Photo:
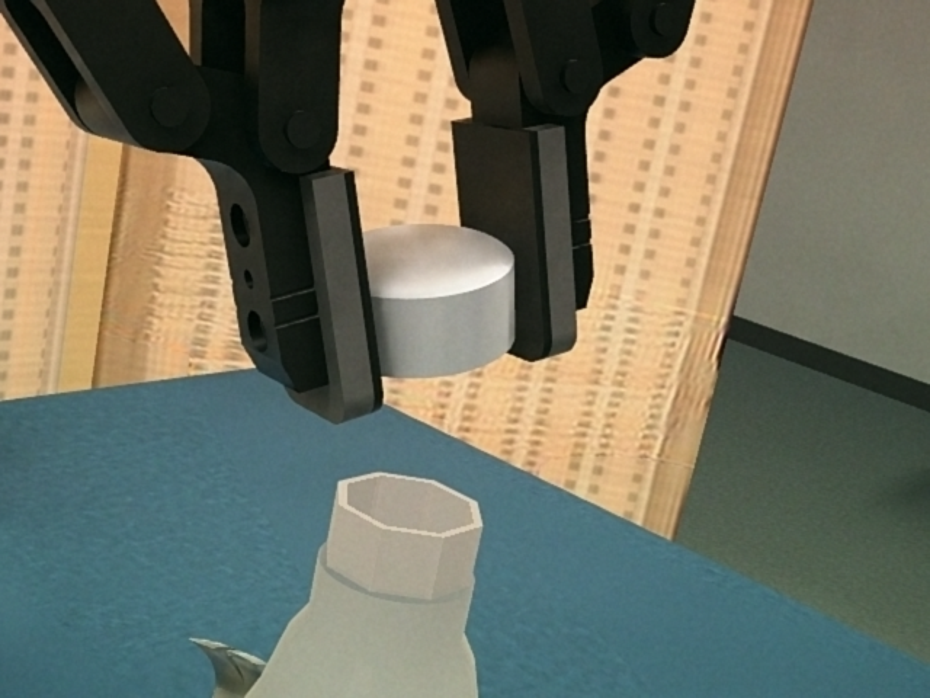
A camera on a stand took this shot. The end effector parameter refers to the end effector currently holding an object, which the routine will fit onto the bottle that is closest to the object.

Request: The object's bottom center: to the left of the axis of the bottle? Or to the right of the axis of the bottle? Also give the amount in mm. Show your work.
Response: Bottom at x=419, y=336, bottle at x=409, y=503
Gap along the axis ≈ 26.4 mm
Pushed straight on, it lands at x=390, y=488
Its miss has a component of 22.3 px left
Scale that way ≈ 6.13 px/mm
Offset = 22.3 / 6.13 = 3.6 mm
Final answer: 3.6 mm left
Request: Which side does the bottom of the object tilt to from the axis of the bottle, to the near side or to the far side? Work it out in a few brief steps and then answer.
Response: If it were straight, the object would be seen about 75° from end-on
It's seen about 66° from end-on
Its upper end leans 75 - 66 = 9° to the near side, so its bottom points to the far side
Final answer: far side
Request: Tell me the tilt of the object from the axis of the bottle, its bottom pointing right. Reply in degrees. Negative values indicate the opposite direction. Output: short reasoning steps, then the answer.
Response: Bottom at x=419, y=336
10 mm back along its center line: x=417, y=278
If it were straight, that would be at x=431, y=276
The difference has a component of 13.3 px left
At about 6.36 px/mm, that's 13.3 / 6.36 = 2.1 mm
Its upper end leans asin(2.1 / 10) = 12° that way, so its bottom points right
Final answer: 12
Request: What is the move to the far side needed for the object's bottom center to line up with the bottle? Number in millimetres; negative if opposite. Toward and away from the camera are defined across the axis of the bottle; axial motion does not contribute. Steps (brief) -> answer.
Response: Bottom at x=419, y=336, bottle at x=409, y=503
Gap along the axis ≈ 26.4 mm
Pushed straight on, it lands at x=390, y=488
Its miss has a component of 11.3 px to the far side
Scale that way ≈ 2.31 px/mm
Offset = 11.3 / 2.31 = 4.9 mm
Final answer: -4.9
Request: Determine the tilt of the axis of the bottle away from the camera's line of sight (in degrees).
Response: 68
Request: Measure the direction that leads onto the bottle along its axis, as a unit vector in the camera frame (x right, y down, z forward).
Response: [-0.19, 0.94, 0.27]
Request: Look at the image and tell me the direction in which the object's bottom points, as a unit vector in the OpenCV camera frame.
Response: [0.02, 0.91, 0.42]
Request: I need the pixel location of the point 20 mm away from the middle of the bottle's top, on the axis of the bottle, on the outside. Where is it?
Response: x=432, y=387
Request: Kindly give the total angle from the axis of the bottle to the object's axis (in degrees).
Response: 15
